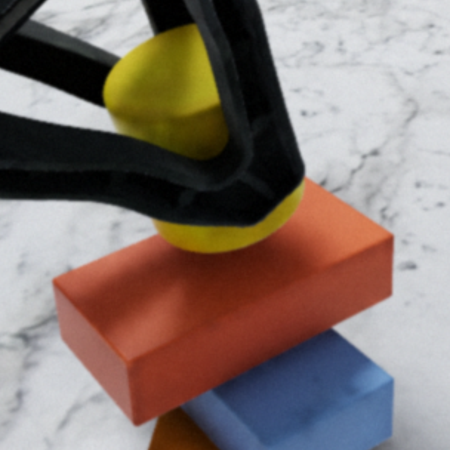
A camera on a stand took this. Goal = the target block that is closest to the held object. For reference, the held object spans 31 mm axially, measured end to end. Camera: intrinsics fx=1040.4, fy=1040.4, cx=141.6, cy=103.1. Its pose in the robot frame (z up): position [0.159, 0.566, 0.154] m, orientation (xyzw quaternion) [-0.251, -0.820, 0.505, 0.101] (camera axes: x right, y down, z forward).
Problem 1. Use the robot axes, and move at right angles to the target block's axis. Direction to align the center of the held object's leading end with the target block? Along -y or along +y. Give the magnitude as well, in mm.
+y, 3.0 mm

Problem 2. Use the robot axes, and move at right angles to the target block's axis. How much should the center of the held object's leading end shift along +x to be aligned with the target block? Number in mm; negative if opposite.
+3.6

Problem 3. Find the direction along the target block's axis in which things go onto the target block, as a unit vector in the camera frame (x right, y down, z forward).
[0.09, 0.88, 0.47]

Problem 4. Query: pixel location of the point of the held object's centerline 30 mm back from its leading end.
(184, 71)

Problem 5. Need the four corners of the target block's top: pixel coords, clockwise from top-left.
(49, 277), (300, 170), (397, 234), (127, 364)

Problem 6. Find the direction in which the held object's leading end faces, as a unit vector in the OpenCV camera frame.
[0.30, 0.79, 0.54]

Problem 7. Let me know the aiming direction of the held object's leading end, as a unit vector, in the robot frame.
[-0.24, 0.02, -0.97]

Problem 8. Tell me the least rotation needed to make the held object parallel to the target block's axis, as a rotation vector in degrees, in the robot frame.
[-1, -14, 0]

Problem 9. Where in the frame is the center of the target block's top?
(224, 255)

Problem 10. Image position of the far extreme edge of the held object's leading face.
(223, 151)

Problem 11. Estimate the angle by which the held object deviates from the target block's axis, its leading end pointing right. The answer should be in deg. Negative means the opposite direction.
+12

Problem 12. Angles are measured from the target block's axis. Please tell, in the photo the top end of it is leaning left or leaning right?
left

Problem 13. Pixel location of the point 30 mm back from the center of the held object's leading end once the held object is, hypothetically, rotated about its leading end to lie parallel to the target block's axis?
(219, 56)

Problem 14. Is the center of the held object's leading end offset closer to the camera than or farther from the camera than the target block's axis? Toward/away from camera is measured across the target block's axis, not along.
farther

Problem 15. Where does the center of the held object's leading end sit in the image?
(228, 198)

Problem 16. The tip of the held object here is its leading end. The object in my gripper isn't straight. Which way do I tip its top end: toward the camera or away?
Away from the camera.

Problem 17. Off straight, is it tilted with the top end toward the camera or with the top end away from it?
Top toward

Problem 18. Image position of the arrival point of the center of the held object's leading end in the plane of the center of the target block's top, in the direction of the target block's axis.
(230, 241)
